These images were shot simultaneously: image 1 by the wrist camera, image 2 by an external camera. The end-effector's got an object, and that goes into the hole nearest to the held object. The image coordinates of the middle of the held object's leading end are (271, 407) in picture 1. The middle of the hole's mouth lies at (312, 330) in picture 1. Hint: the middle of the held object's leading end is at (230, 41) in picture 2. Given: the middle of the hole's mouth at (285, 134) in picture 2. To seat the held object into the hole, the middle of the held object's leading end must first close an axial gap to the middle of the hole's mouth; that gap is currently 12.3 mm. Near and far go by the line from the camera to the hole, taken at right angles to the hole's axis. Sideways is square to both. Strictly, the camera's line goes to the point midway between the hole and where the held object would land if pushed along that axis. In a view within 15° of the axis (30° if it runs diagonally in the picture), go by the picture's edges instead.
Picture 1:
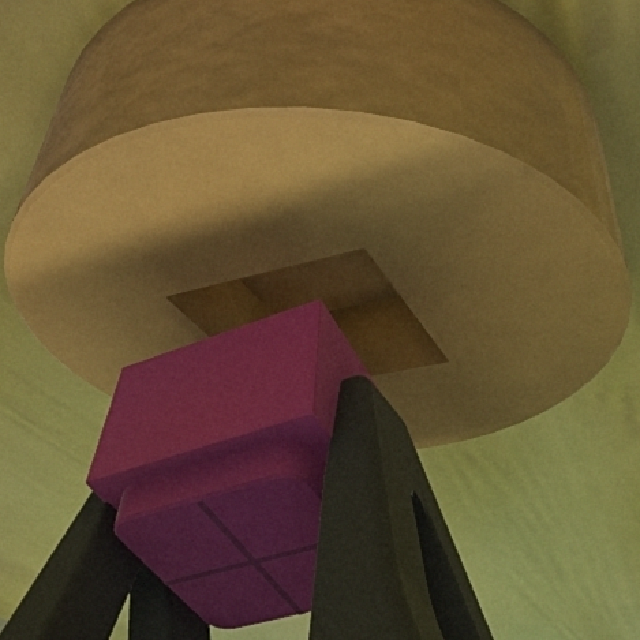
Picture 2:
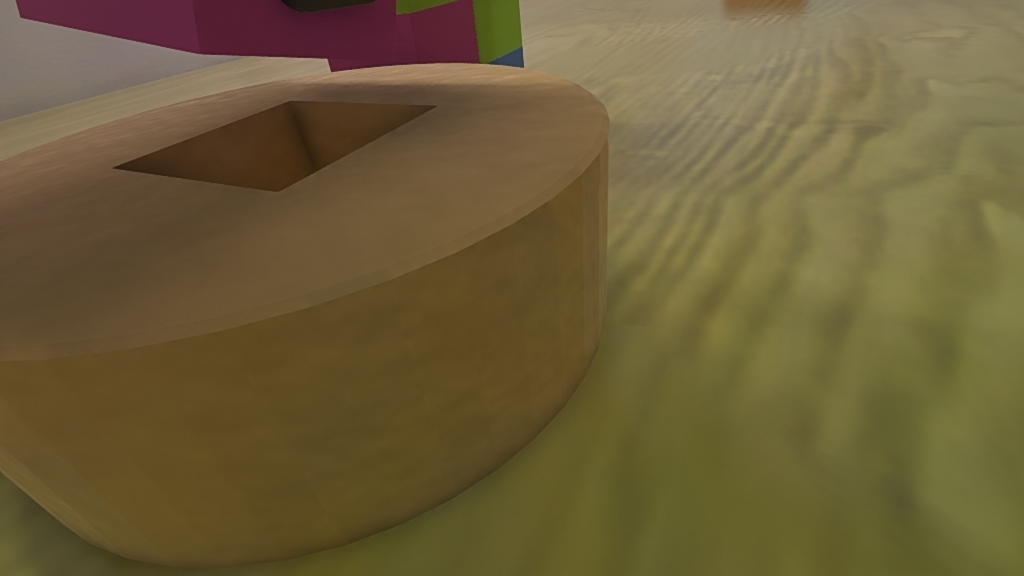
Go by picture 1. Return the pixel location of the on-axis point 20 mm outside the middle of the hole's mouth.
(301, 455)
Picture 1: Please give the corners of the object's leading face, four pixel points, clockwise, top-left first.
(120, 368), (320, 298), (415, 444), (231, 495)
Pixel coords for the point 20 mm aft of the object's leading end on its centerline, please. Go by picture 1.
(257, 530)
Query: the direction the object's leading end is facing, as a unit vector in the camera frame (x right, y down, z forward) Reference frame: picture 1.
[0.05, -0.57, 0.82]
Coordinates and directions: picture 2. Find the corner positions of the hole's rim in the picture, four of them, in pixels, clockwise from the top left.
(110, 168), (290, 100), (438, 105), (278, 192)
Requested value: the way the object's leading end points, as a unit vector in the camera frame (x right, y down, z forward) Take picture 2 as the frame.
[-0.13, 0.88, 0.45]
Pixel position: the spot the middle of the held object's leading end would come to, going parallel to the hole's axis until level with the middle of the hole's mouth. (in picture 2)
(264, 131)
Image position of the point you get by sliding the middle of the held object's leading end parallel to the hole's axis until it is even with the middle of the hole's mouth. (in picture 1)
(279, 334)
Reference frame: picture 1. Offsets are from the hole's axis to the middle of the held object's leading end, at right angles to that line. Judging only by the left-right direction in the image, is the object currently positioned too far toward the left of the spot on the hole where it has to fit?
Yes
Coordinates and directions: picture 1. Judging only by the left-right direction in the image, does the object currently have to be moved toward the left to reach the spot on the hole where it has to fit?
No
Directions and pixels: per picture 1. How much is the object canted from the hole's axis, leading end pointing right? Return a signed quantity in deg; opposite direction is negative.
-0.1
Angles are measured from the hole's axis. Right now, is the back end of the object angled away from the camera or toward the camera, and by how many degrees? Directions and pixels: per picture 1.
Toward the camera, 15.3 degrees
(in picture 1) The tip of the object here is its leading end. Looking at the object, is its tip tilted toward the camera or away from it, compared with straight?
away
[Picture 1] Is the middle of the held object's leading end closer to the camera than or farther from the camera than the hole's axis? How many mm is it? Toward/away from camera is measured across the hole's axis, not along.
Farther, 2.1 mm
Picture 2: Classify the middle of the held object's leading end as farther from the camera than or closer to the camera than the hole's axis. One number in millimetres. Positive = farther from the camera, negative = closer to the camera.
4.7
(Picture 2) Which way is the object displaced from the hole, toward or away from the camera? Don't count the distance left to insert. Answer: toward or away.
away
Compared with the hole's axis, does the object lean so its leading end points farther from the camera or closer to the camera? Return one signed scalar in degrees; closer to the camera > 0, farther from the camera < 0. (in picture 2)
1.5
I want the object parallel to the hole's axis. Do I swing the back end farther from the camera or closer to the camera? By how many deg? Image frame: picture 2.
Closer, 1.5°
